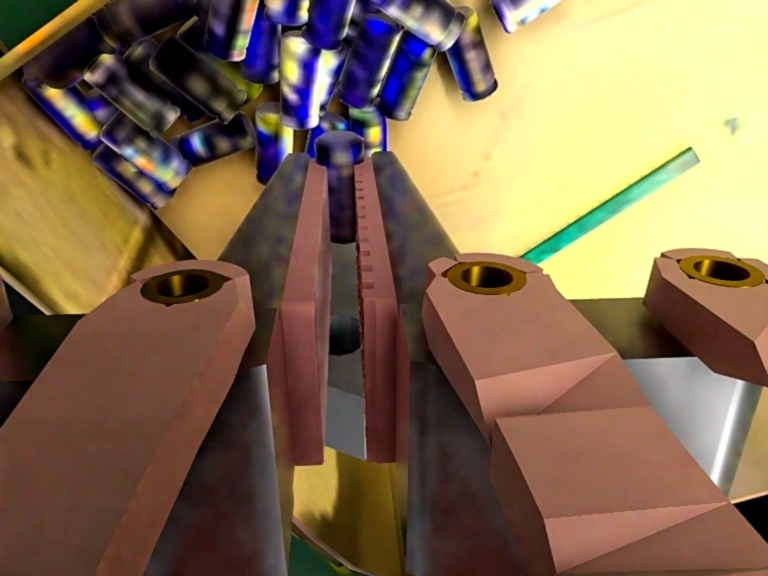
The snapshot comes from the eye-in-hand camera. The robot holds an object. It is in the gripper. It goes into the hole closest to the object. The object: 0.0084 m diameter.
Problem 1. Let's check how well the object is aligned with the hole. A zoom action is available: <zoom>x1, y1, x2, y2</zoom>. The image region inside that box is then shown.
<zoom>190, 120, 520, 450</zoom>
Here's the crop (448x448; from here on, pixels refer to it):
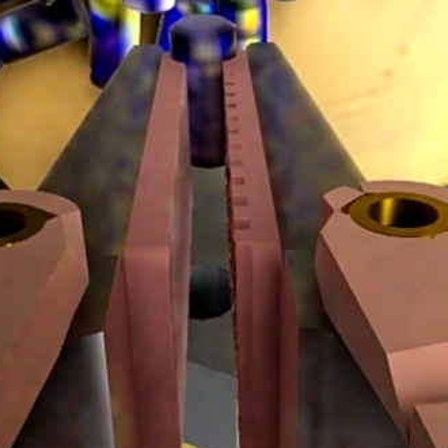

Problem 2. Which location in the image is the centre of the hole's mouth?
(201, 290)

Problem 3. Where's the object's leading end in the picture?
(209, 157)

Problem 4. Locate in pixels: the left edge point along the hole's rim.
(162, 292)

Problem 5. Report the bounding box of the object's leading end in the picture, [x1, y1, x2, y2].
[178, 143, 240, 171]

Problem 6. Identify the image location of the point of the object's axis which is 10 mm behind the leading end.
(205, 86)

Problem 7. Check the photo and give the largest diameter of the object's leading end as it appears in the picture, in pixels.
62

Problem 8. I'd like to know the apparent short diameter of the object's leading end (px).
29

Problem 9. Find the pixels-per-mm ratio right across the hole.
6.4

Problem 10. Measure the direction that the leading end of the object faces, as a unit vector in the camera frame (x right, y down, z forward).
[0.01, 0.85, 0.53]

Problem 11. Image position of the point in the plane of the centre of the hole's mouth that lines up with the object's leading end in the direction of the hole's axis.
(214, 297)

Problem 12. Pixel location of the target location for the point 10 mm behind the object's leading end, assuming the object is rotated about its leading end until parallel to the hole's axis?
(206, 93)

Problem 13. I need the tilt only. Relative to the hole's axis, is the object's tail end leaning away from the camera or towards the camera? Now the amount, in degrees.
9.9° away

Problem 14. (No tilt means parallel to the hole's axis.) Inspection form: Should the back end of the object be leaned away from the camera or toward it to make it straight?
The back end should be leaned 9.9° toward the camera.

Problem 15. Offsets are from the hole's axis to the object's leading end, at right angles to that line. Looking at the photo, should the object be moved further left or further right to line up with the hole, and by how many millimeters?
Further left, 1.9 mm

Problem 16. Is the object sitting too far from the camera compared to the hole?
No

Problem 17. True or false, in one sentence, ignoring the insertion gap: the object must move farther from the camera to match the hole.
True, it must move farther from the camera.
